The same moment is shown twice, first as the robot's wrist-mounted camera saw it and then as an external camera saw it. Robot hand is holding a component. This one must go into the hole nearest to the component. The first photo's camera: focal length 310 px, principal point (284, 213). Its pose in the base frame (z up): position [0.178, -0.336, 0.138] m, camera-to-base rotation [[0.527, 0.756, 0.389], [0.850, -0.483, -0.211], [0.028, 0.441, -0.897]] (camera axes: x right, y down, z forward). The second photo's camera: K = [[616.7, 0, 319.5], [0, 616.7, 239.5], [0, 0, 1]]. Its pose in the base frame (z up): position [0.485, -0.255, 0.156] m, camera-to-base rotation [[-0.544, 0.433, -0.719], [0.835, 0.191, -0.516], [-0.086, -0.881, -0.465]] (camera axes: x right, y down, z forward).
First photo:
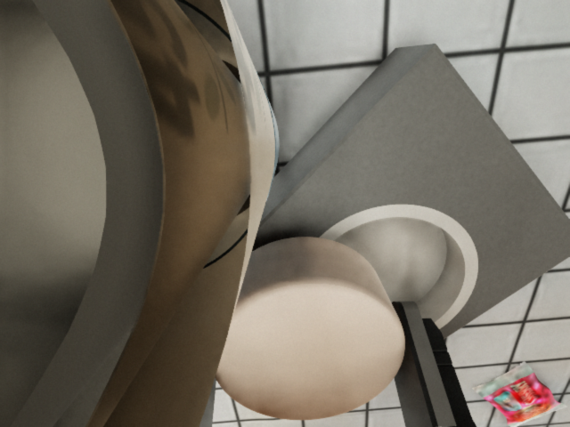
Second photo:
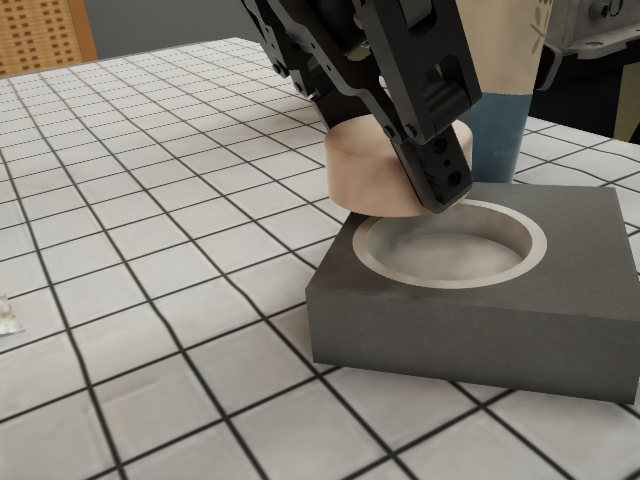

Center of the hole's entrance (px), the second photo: (446, 237)

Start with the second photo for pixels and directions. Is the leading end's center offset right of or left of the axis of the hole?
Left

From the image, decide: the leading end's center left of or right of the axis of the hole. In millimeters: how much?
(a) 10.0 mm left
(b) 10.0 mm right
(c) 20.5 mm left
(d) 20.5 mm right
c
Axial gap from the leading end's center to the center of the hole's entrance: 9.9 mm
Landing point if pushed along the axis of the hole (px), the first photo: (299, 289)

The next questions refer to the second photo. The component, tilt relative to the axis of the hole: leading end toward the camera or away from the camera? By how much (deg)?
0°

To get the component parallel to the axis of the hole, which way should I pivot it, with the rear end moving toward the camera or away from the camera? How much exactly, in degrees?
0°
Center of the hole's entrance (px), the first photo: (385, 286)
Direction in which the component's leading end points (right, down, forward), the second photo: [0.08, 0.88, 0.46]
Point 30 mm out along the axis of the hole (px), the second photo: (447, 168)
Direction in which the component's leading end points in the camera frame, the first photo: [-0.03, -0.43, 0.90]
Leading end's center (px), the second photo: (397, 186)
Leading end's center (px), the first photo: (301, 306)

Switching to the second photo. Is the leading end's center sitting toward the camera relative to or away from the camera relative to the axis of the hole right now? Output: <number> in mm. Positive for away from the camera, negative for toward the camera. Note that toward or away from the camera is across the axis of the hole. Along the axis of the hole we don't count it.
+30.3

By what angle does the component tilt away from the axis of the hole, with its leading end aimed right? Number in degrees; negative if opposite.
-1

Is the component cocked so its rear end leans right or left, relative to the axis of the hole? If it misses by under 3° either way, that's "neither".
neither
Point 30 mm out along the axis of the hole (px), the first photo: (413, 344)
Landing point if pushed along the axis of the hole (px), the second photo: (398, 206)
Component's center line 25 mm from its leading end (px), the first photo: (307, 360)
